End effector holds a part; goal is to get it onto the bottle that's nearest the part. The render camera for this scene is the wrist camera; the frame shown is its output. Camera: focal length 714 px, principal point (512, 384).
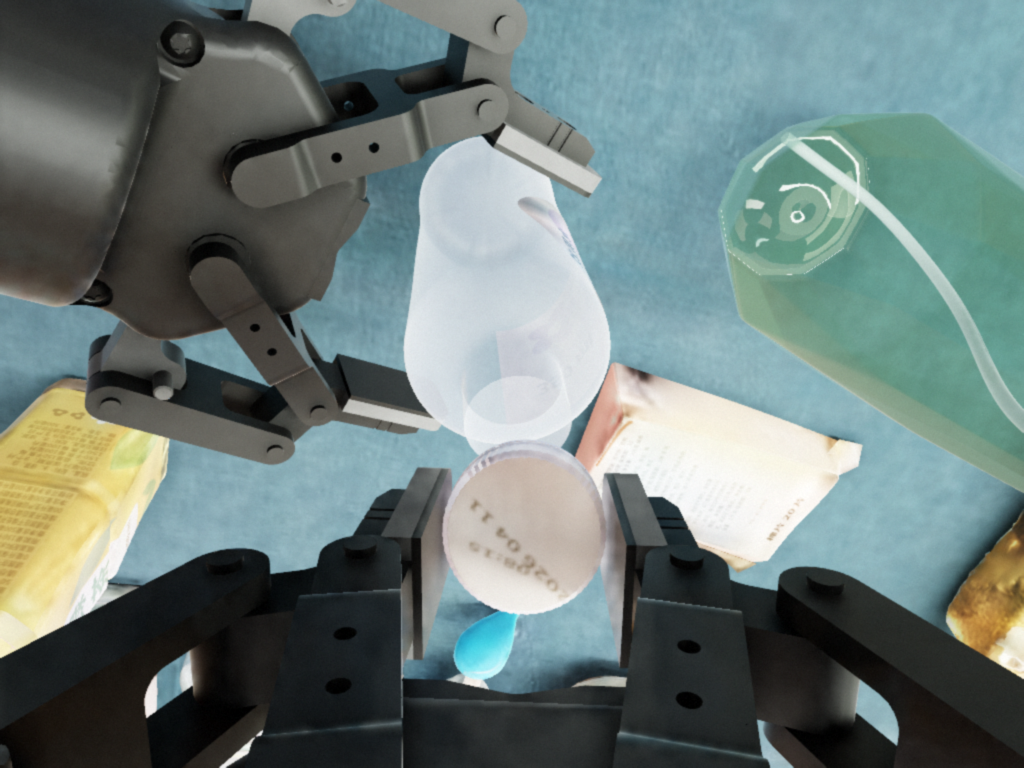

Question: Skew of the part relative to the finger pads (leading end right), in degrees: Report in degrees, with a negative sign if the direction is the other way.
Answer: 0

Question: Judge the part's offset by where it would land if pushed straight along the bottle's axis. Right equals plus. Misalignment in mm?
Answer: -1.7 mm

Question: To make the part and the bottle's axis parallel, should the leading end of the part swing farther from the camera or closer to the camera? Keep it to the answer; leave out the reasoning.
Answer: Closer

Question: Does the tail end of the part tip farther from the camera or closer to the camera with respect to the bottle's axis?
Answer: Closer

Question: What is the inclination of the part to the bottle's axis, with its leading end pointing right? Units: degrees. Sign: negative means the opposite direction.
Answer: 2

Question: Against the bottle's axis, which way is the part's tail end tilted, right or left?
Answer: Left

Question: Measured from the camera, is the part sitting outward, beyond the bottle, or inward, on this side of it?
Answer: Outward

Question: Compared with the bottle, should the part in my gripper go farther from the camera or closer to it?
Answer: It should go closer to the camera.
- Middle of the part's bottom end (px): (525, 515)
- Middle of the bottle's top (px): (518, 423)
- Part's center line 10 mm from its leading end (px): (525, 524)
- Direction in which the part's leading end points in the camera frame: [0.03, 0.01, 1.00]
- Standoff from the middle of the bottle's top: 18.6 mm
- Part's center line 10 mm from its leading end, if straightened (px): (531, 547)
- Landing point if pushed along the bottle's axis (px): (517, 465)
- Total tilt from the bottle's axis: 31 degrees
